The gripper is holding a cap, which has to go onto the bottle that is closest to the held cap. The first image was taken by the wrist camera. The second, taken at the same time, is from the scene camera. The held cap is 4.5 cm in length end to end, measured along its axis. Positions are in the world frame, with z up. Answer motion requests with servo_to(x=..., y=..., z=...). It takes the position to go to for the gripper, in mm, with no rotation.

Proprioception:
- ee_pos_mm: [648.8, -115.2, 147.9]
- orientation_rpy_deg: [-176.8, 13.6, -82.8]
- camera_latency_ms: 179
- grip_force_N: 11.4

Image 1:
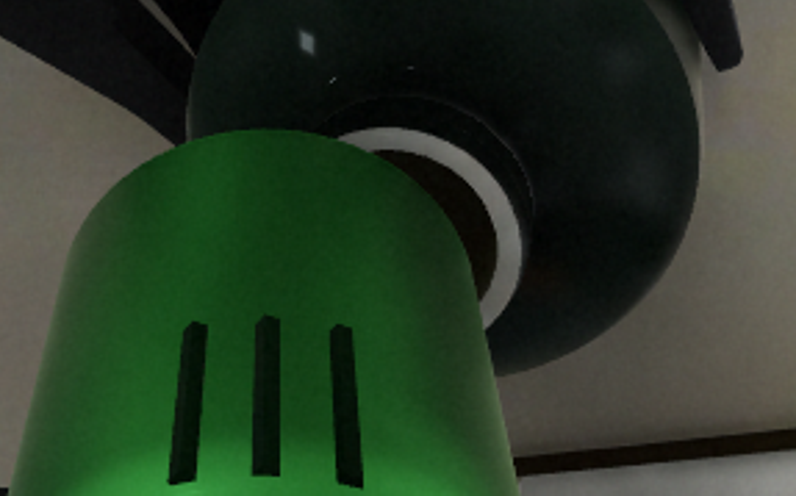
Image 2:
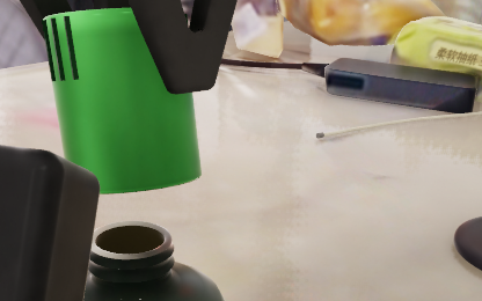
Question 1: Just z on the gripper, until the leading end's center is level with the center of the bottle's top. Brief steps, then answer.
Now at [648.8, -115.2, 147.9]
Move by [0.0, 0.0, -21.1]
x: 648.8 + 0.0 = 648.8
y: -115.2 + 0.0 = -115.2
z: 147.9 - 21.1 = 126.8
Answer: servo_to(x=648.8, y=-115.2, z=126.8)

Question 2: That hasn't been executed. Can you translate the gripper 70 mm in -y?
servo_to(x=648.8, y=-185.2, z=147.9)
